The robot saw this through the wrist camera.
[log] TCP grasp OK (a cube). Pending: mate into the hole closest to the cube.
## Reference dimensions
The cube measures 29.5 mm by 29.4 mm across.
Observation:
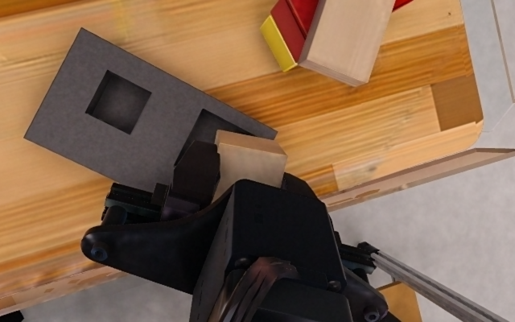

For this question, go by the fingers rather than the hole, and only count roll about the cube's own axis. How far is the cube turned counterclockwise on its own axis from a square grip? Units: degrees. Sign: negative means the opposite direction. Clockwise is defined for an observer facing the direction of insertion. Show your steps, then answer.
Across its leading end, its midline runs from (211, 158) to (270, 169)
Square in the fingers, that would run from (212, 155) to (269, 172)
So it's rolled about 6° counterclockwise
So: 6

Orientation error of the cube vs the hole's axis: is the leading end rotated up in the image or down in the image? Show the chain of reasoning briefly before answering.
Leading end at (241, 164)
20 mm back along its center line: (244, 176)
If it were straight, that would be at (247, 166)
The difference has a component of 9.3 px down in the image
At about 2.26 px/mm, that's 9.3 / 2.26 = 4.1 mm
Its back end leans asin(4.1 / 20) = 12° that way, so its leading end points up in the image
So: up

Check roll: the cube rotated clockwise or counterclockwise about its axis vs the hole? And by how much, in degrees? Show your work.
Across its leading end, its midline runs from (211, 158) to (270, 169)
Matched to the hole, that would run from (214, 150) to (267, 177)
So it's rolled about 16° counterclockwise
So: 16° counterclockwise

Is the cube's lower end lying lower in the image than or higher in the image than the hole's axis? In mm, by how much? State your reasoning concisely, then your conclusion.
Leading end at (241, 164), hole at (217, 152)
Gap along the axis ≈ 8.5 mm
Pushed straight in, it lands at (238, 163)
Its miss has a component of 11.1 px down in the image
Scale that way ≈ 1.99 px/mm
Offset = 11.1 / 1.99 = 5.6 mm
So: 5.6 mm lower

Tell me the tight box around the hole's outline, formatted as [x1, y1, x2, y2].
[172, 108, 260, 195]

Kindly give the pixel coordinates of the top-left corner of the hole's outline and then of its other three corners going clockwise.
(202, 108), (260, 138), (231, 195), (172, 167)

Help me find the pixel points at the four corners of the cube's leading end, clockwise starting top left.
(217, 128), (277, 140), (263, 197), (205, 187)

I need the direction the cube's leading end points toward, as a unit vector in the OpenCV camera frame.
[-0.12, -0.26, 0.96]

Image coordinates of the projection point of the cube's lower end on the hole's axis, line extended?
(218, 152)
